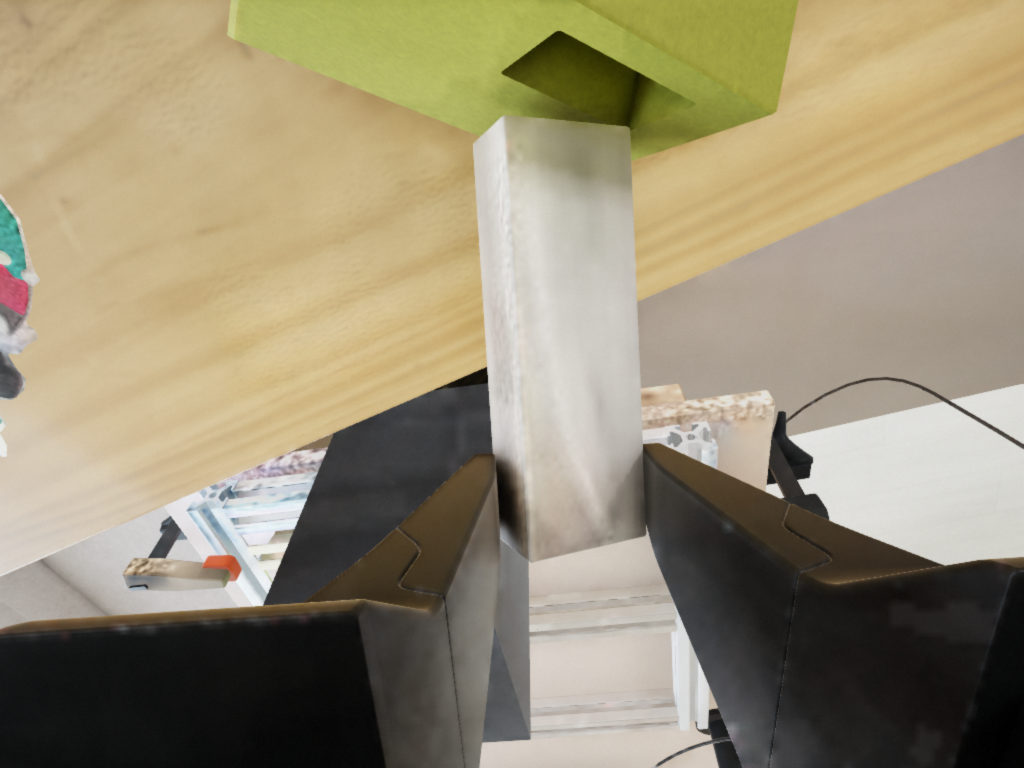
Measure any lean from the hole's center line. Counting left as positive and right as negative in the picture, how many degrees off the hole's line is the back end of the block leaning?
-13.8°

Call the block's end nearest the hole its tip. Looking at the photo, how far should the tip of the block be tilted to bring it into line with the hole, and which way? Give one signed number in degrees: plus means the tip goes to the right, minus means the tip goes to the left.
13.8°

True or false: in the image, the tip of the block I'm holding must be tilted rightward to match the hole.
True

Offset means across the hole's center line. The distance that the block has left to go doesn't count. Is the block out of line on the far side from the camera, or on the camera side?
On the far side from the camera, 10.7 mm.

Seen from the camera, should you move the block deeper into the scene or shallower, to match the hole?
Shallower

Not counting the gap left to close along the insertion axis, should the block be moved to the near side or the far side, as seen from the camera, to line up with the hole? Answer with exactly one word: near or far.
near

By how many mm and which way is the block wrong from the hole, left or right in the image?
6.6 mm left

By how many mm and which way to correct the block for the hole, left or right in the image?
6.6 mm right

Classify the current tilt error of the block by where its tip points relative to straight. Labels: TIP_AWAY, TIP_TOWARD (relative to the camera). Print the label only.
TIP_TOWARD

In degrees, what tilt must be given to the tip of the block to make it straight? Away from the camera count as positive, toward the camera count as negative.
+3.5°
